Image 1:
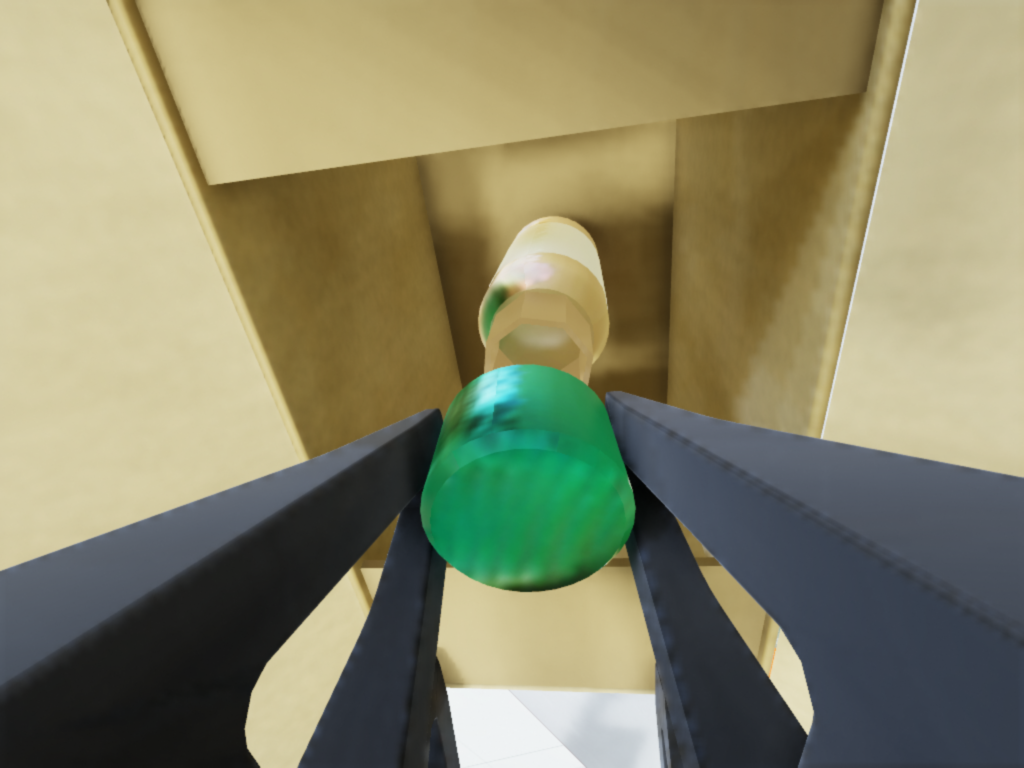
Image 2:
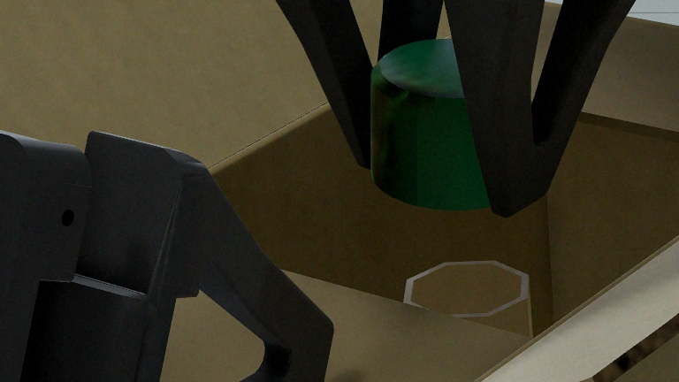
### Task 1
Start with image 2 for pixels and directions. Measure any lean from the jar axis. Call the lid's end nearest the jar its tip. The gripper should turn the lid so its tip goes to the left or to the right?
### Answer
So the tip goes to the right.
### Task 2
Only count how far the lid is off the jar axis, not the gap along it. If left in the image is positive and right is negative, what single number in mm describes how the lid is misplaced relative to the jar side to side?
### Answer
+1.6 mm
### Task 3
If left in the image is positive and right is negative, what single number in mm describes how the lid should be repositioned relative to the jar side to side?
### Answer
-1.6 mm
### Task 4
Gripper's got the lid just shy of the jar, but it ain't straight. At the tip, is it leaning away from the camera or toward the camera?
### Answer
Away
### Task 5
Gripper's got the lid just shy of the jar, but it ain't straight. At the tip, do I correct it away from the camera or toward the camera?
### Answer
Toward
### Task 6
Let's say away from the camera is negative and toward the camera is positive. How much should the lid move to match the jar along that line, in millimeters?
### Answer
-1.0 mm
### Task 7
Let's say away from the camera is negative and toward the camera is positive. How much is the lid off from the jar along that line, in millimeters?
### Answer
+1.0 mm
